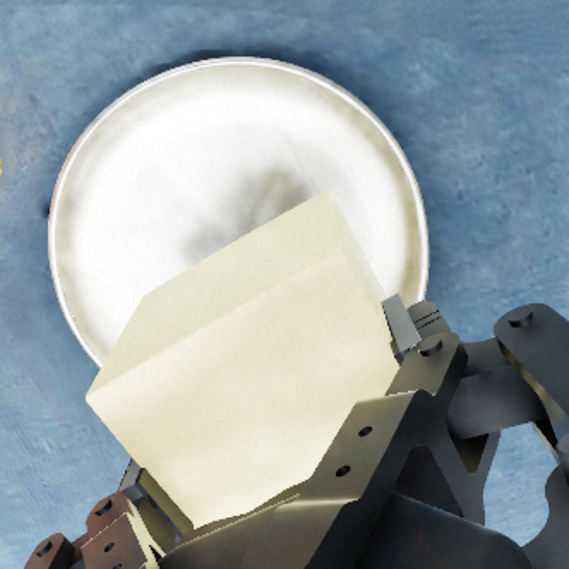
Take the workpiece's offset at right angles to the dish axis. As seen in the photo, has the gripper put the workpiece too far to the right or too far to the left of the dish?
It has put it too far to the right.
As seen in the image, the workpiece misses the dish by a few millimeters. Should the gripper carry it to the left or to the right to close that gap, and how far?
To the left, 24.0 mm
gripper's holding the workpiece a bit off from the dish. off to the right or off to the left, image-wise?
to the right
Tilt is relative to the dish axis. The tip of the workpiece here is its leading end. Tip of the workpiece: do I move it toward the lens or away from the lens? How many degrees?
Toward the lens, 2°
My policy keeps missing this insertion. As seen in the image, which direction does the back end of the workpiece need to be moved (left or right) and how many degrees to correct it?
Left, 4 degrees
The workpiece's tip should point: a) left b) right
b
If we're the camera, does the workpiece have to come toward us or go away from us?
toward us
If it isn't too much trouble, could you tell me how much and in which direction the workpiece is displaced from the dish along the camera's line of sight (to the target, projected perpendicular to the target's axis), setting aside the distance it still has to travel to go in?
14.3 mm away from the camera
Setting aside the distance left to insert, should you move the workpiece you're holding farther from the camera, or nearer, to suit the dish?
Nearer
